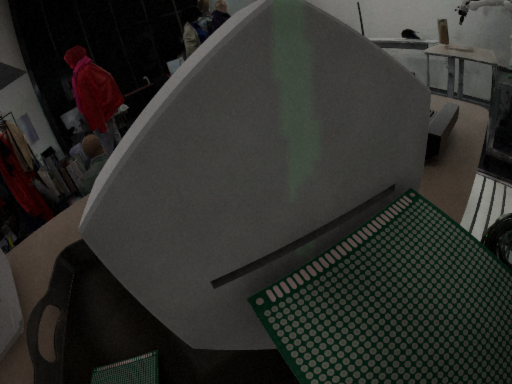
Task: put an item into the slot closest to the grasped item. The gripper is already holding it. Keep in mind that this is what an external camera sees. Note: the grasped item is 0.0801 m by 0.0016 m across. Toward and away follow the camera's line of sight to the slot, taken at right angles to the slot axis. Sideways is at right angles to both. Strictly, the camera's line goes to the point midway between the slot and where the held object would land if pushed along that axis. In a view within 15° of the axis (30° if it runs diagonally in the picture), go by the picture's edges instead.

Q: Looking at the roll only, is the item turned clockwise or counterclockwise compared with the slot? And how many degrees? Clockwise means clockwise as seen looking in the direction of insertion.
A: Counterclockwise, 1°
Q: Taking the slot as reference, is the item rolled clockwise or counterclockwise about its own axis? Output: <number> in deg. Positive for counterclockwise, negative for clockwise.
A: 1
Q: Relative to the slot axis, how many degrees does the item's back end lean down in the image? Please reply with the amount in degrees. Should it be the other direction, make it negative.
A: 1
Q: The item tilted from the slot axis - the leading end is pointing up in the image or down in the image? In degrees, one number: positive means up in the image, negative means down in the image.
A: 1
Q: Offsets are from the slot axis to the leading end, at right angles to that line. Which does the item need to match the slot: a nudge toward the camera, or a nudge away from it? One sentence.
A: It needs a nudge toward the camera.
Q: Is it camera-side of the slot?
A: No.
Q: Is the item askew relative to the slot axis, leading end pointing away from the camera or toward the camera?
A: Toward
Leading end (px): [345, 237]
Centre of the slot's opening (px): [318, 232]
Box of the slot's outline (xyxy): [209, 183, 395, 289]
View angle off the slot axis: 54°
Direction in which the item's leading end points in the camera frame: [-0.47, -0.54, 0.70]
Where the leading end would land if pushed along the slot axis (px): [334, 227]
